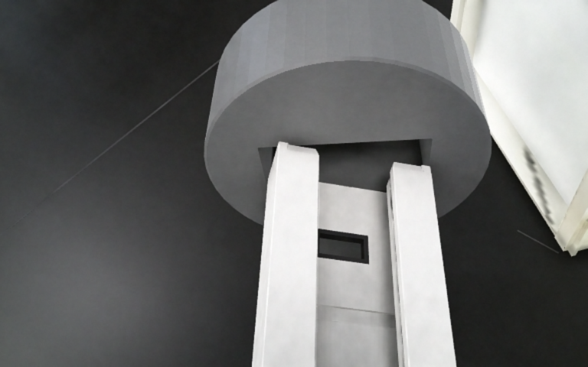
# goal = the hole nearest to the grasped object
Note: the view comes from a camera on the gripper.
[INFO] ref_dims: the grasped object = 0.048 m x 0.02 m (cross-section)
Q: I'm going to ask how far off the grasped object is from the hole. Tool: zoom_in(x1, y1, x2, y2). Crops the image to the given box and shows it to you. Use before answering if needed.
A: zoom_in(150, 17, 500, 367)
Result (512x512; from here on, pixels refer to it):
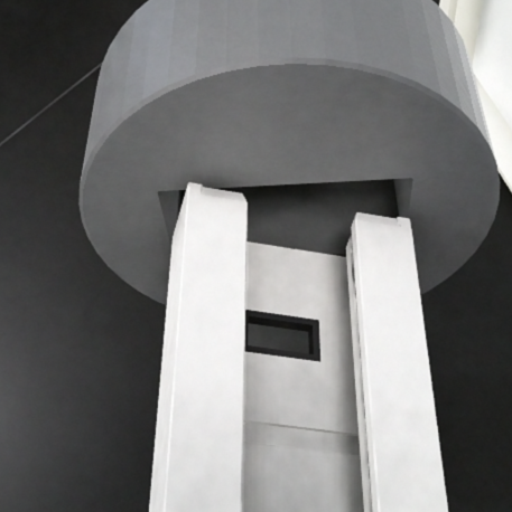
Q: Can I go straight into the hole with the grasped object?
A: No. Turn the grasped object 18° anticlockwise, as seen from its tail end. Then push it straight in.
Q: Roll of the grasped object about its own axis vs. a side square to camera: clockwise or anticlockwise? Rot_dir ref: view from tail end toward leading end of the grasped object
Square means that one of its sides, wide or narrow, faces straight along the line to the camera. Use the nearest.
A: Clockwise
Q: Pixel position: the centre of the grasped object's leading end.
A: (288, 227)
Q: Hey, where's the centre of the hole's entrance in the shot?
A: (285, 222)
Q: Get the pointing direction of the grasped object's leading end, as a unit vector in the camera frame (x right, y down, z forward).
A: [0.04, -0.81, 0.58]
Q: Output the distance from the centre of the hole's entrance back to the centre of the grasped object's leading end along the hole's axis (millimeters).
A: 1.4 mm
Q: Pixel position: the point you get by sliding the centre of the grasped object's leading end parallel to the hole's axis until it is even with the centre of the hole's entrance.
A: (288, 222)
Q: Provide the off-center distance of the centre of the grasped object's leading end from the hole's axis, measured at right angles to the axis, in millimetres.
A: 0.7 mm
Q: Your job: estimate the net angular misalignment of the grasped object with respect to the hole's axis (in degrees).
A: 2°
